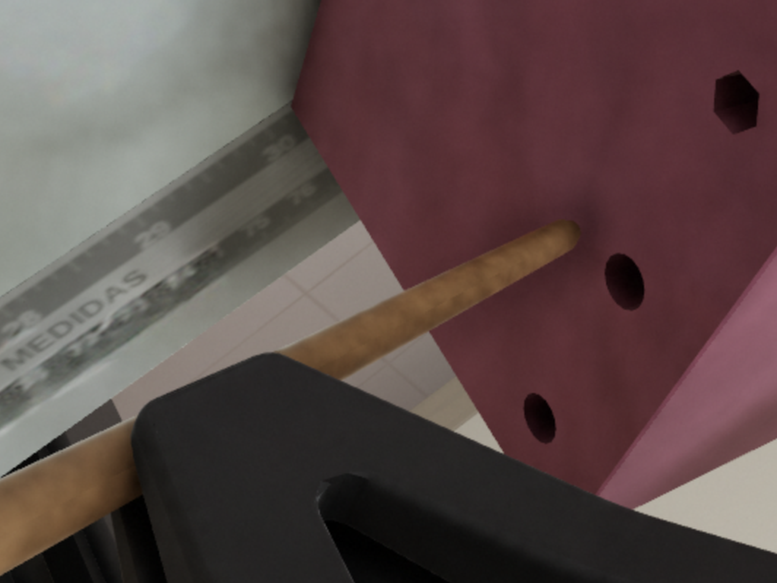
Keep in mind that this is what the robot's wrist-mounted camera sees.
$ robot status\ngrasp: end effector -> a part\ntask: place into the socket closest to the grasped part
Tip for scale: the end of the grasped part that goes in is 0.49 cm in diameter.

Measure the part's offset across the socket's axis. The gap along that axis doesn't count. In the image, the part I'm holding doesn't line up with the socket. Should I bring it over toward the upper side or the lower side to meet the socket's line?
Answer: lower
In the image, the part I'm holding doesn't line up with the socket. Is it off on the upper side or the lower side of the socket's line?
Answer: upper
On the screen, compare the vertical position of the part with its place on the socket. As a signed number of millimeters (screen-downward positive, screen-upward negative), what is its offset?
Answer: -7.6 mm
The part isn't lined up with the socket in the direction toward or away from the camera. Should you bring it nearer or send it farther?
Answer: Nearer
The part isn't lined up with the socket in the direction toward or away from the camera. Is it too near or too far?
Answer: Too far
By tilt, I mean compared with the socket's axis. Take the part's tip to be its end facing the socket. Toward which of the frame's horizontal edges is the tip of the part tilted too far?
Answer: Toward the top edge
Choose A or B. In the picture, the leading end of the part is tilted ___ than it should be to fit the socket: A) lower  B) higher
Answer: B
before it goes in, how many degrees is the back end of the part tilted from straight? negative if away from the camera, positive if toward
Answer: +16°
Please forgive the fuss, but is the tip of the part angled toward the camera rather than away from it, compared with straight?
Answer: No
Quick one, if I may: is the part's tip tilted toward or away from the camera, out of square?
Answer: Away
